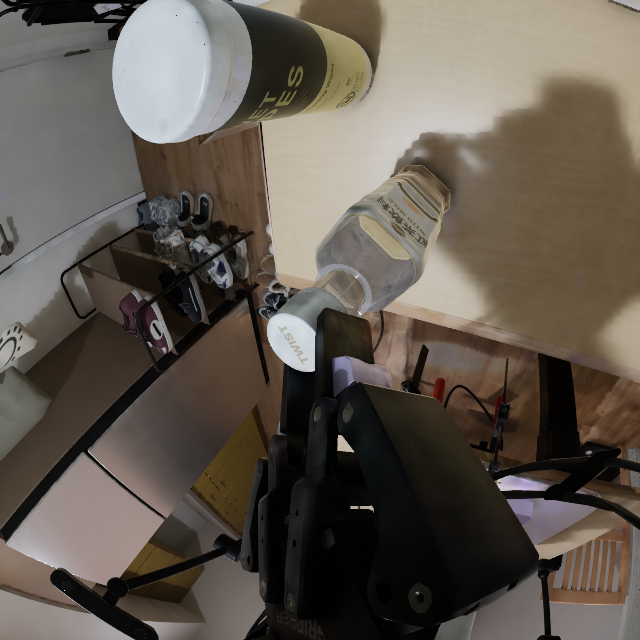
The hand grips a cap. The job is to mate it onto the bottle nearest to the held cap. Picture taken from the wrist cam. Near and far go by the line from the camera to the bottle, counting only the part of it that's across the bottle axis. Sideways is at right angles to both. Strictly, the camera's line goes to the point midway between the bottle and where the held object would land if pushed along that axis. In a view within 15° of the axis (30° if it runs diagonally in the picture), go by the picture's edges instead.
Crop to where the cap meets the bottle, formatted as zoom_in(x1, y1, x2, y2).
zoom_in(280, 250, 390, 360)
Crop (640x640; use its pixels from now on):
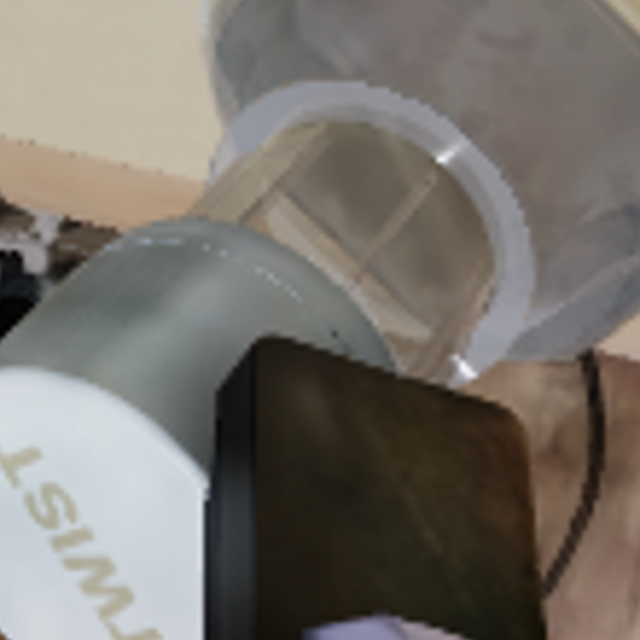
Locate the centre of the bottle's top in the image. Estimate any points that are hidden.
(264, 369)
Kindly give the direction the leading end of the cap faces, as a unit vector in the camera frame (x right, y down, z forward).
[0.51, -0.50, 0.70]
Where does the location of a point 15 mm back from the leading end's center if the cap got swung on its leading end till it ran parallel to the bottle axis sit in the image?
(143, 517)
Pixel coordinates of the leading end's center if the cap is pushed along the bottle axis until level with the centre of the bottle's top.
(271, 355)
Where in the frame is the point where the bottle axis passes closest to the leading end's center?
(229, 414)
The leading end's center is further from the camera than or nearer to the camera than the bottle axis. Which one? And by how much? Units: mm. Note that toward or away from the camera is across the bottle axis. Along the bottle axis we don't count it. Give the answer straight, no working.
1.7 mm nearer
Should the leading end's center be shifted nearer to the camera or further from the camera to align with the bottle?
further
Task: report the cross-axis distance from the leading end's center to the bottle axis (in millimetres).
1.7
